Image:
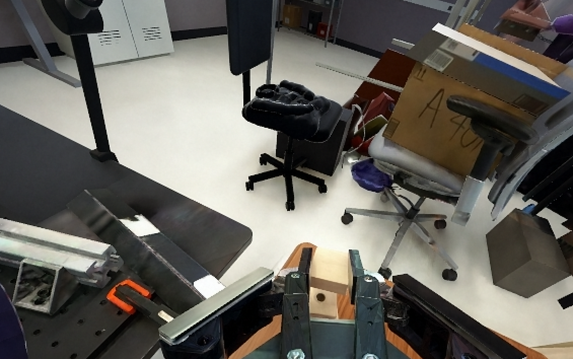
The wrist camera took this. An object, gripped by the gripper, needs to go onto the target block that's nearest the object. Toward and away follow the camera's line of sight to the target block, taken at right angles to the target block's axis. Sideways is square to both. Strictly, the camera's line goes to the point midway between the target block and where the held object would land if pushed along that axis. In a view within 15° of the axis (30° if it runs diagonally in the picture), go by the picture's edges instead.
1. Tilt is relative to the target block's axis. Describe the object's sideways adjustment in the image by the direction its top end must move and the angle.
Right, 11°
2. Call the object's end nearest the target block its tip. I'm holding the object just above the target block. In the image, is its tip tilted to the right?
Yes
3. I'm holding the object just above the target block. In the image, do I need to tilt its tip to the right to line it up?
No
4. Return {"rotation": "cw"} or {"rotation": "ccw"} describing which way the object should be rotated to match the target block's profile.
{"rotation": "ccw"}
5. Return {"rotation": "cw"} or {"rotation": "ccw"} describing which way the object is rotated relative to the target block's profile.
{"rotation": "cw"}
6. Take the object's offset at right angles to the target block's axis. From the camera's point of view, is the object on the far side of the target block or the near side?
The far side
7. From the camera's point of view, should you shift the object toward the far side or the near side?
The near side
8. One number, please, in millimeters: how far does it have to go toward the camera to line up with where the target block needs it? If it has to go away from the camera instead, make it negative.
+1.5 mm
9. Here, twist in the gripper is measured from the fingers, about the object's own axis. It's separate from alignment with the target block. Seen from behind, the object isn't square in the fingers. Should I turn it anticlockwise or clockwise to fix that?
anticlockwise
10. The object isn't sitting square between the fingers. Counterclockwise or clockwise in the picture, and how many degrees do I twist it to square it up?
Counterclockwise, 12°
